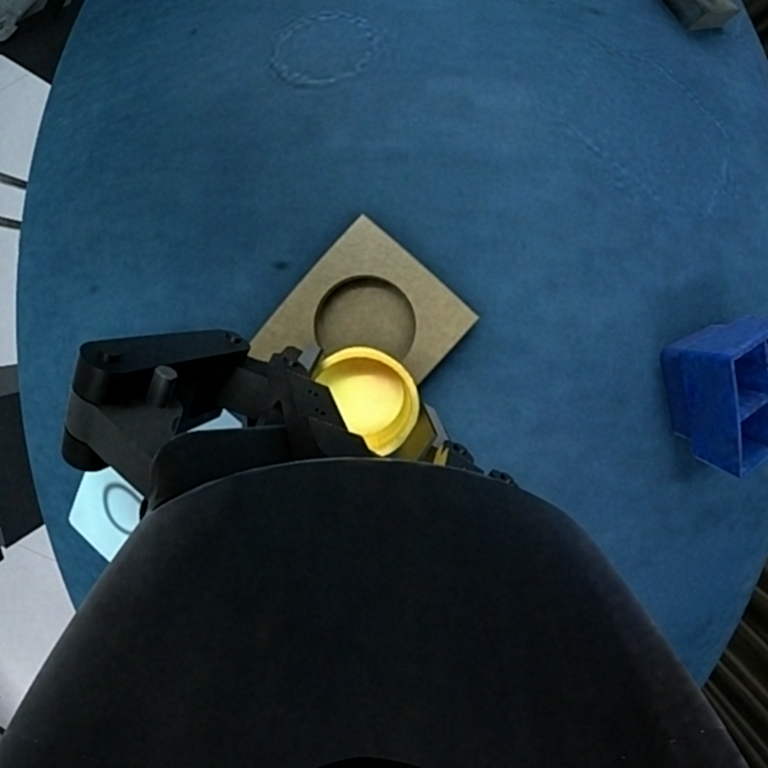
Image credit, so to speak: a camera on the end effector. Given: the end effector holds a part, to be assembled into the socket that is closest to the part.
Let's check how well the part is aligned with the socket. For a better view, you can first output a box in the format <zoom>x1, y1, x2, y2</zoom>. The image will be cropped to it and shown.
<zoom>220, 170, 600, 550</zoom>
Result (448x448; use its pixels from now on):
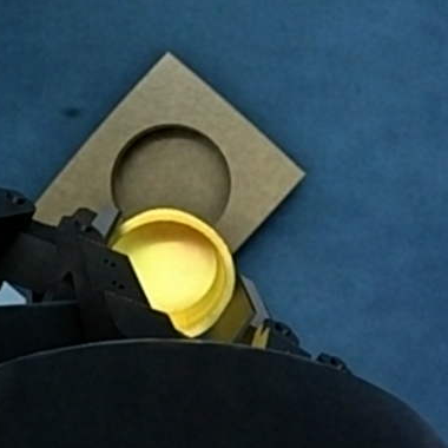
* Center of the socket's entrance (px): (170, 183)
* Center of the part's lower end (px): (165, 262)
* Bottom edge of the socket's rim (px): (170, 244)
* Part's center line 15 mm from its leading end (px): (164, 277)
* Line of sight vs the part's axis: 19 degrees
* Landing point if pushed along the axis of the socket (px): (166, 259)

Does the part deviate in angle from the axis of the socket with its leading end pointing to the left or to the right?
Left

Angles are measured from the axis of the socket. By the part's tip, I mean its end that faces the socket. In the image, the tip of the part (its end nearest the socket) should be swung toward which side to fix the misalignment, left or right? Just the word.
right

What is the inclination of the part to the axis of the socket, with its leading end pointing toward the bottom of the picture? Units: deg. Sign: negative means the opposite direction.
-10

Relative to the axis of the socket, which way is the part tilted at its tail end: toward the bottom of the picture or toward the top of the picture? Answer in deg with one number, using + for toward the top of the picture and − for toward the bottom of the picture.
-10

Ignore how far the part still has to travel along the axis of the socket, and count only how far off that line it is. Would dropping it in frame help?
No
